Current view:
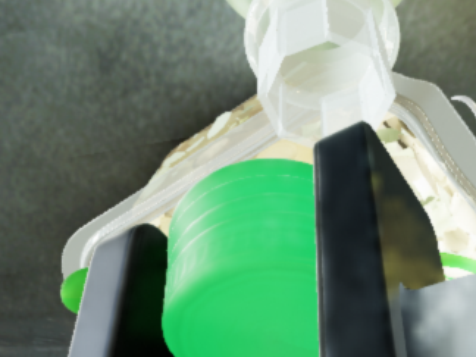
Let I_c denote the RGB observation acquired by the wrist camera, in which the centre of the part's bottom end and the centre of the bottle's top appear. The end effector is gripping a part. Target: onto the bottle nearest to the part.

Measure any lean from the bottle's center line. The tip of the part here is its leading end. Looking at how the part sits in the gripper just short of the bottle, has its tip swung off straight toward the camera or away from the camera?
Its tip has swung 2° toward the camera.

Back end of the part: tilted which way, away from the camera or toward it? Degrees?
Away from the camera, 2°

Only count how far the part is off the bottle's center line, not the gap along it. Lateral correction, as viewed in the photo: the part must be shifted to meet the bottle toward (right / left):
Right

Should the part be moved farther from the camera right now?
No

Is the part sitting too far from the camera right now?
Yes

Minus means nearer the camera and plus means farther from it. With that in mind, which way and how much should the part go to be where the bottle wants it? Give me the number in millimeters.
-6.2 mm

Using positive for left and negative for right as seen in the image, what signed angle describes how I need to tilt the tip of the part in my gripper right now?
-2°

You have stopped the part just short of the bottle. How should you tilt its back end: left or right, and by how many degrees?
Left, 2°

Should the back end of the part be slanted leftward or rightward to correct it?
It should be slanted leftward.
